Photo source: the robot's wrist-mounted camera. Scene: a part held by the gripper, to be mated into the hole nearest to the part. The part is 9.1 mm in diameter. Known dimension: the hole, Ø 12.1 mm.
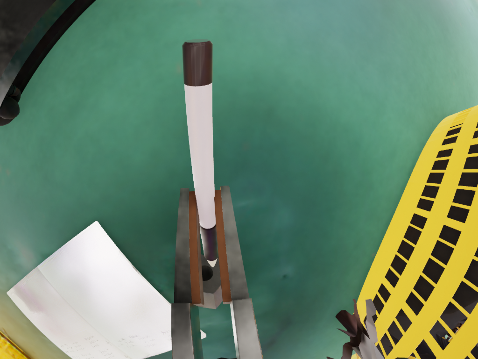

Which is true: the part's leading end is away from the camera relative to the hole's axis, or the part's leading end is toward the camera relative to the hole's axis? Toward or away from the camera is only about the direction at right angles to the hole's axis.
away

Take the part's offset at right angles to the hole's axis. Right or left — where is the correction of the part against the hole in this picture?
Left

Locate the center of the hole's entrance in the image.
[204, 273]

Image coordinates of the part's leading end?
[212, 267]

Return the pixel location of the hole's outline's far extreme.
[203, 265]

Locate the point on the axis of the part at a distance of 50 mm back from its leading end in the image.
[208, 230]

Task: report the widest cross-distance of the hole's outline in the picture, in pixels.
17 px

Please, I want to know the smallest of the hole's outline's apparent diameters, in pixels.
15 px

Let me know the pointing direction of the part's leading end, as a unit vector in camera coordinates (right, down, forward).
[-0.05, 0.71, 0.70]

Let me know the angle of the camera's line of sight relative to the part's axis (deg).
23 deg

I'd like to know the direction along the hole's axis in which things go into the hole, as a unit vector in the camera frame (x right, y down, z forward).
[-0.06, 0.72, 0.69]

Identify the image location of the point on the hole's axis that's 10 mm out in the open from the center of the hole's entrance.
[203, 267]

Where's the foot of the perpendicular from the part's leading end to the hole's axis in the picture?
[204, 272]

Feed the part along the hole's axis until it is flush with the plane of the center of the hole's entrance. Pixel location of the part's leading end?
[213, 268]
